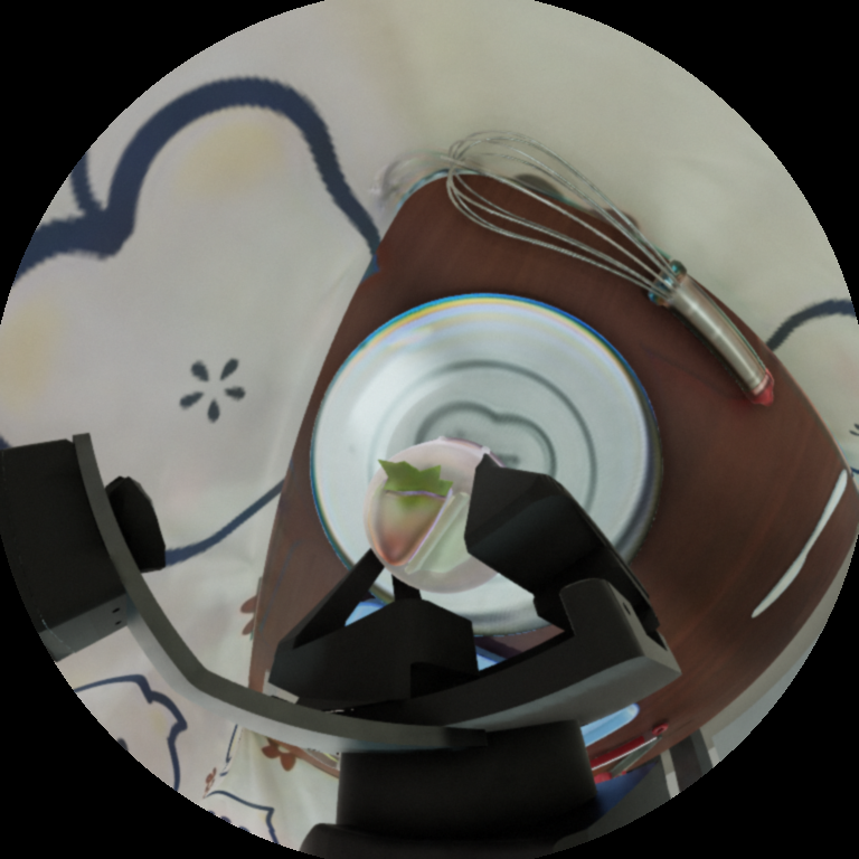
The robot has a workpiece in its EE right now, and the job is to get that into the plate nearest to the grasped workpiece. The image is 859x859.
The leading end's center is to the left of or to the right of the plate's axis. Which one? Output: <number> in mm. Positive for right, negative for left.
-12
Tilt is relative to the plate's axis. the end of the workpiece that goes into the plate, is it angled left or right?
right
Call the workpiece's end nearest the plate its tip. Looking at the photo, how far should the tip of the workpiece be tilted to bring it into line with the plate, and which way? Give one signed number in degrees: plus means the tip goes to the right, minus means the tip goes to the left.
-3°
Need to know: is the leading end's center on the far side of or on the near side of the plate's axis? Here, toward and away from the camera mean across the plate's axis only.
far side
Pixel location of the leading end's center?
(451,503)
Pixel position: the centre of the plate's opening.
(479,495)
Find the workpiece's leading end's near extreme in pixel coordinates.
(473,440)
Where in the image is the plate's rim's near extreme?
(540,306)
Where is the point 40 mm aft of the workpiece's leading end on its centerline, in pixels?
(428,536)
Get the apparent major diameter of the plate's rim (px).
346 px
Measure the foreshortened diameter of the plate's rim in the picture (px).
334 px
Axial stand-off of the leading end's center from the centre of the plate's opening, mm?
7 mm
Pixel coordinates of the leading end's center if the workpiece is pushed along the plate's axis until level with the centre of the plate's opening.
(453,498)
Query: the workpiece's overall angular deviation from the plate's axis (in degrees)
3°
